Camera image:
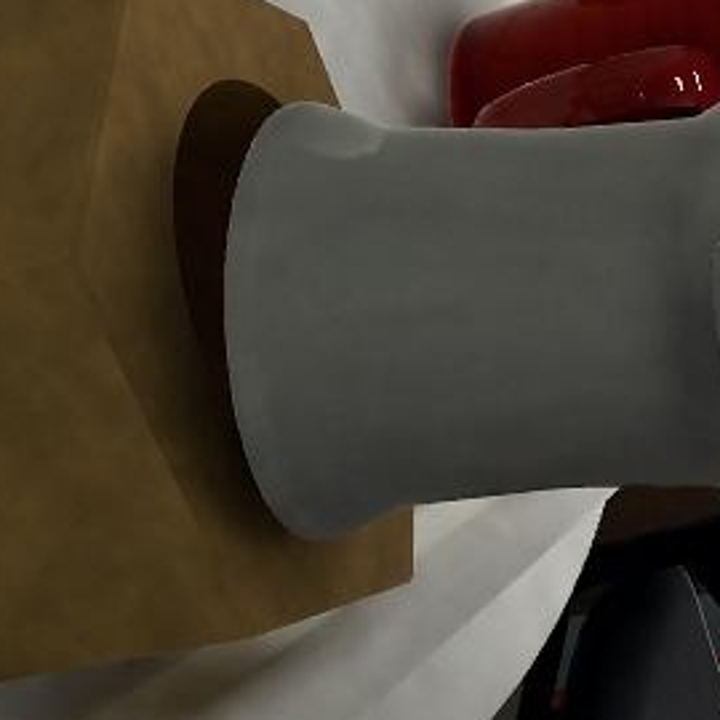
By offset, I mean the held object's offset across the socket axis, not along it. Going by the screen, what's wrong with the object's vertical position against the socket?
It's low
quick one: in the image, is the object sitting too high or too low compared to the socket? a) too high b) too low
b
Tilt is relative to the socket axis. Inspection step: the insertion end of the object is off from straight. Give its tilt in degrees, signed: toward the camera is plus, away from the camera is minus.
4°
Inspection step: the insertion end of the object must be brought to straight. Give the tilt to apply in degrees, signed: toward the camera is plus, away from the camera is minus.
-4°
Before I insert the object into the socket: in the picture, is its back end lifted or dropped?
Dropped
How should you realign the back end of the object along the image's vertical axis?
Tilt it up
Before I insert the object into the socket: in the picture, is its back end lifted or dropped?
Dropped
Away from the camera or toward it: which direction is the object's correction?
Away from the camera.
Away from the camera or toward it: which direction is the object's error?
Toward the camera.
